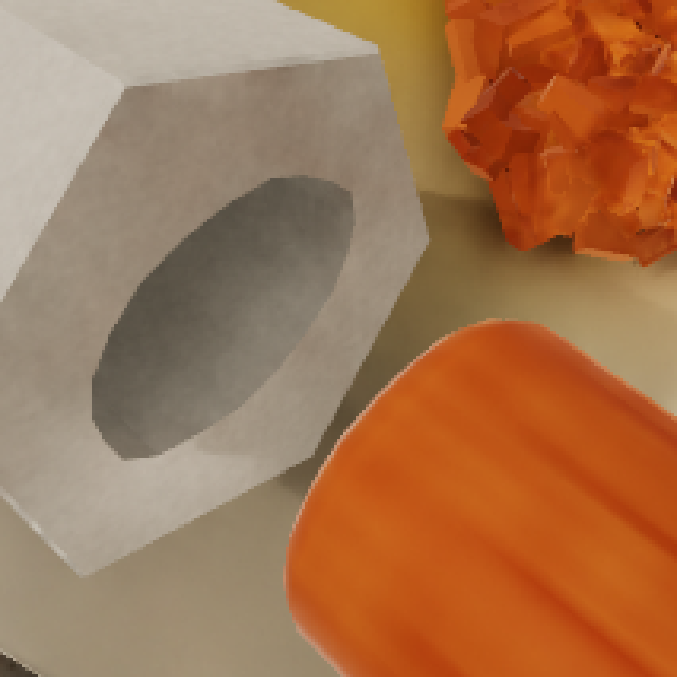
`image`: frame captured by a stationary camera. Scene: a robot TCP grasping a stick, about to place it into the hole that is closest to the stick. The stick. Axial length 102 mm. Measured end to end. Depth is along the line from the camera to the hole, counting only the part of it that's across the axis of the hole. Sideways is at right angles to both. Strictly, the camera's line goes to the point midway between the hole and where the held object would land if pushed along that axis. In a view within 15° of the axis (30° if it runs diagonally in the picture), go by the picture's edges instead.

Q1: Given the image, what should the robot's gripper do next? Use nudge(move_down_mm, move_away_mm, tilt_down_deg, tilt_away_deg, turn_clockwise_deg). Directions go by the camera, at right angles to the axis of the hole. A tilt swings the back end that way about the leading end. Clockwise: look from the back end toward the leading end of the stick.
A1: nudge(-0.6, 0.5, -1, -1, 0)
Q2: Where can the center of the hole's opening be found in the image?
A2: (236,308)
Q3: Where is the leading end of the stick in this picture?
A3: (392,440)
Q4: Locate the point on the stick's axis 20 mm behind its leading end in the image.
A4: (619,626)
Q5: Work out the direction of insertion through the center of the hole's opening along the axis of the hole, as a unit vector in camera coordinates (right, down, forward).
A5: [-0.71, -0.34, 0.62]
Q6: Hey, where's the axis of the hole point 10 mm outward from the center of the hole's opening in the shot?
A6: (311,366)
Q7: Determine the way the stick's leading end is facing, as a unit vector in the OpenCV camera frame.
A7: [-0.70, -0.36, 0.61]
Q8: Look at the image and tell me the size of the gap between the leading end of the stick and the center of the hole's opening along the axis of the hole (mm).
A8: 20 mm
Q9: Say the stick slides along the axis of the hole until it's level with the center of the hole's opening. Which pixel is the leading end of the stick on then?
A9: (229,312)
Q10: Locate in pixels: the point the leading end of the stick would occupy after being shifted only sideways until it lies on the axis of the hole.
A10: (399,435)
